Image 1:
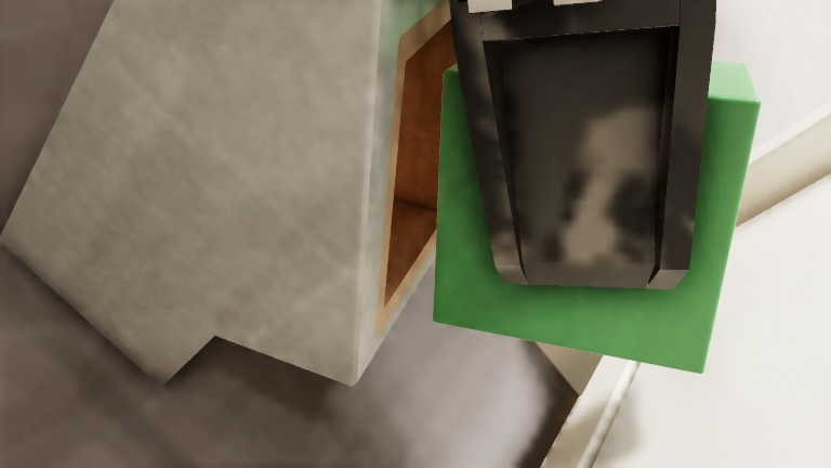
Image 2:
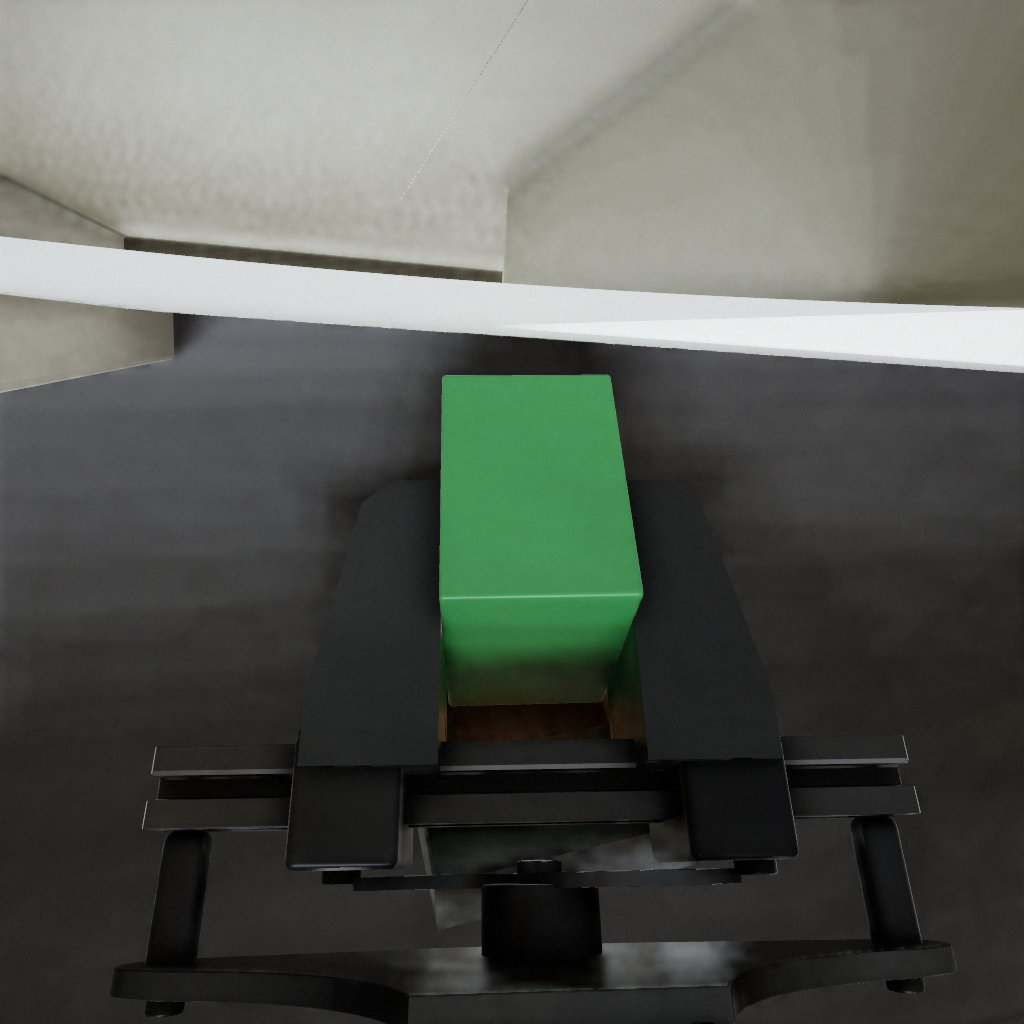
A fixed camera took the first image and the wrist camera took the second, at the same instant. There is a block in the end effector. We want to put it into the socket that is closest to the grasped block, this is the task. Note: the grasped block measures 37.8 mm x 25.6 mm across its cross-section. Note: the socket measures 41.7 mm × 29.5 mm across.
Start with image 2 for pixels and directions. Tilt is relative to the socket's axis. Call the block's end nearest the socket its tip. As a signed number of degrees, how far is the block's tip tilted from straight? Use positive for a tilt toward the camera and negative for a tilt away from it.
-8°
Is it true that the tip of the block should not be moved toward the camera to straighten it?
No
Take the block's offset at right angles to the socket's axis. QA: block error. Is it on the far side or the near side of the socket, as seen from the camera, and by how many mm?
Far side, 2.4 mm
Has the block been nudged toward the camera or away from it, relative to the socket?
Away from it
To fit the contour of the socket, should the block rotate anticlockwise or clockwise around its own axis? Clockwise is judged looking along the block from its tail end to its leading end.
Anticlockwise
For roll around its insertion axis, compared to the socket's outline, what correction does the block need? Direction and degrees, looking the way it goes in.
Counterclockwise 11°
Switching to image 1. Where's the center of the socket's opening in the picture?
(429, 153)
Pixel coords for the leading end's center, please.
(461, 177)
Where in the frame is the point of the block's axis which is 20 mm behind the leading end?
(591, 195)
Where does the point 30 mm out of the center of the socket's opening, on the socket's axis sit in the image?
(620, 207)
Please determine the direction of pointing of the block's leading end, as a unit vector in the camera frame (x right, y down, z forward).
[-0.95, -0.15, 0.29]
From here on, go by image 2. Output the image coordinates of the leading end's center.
(520, 602)
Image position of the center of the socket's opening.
(518, 631)
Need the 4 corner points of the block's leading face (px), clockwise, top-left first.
(449, 515), (581, 514), (602, 703), (448, 707)
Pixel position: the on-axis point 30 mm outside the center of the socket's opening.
(528, 524)
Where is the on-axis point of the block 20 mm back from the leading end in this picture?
(526, 544)
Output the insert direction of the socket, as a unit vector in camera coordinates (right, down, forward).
[-0.05, 0.67, 0.74]
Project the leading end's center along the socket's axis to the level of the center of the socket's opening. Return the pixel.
(518, 620)
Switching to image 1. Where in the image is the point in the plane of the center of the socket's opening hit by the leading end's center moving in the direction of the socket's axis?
(426, 168)
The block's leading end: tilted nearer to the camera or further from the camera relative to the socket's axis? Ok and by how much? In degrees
2° further
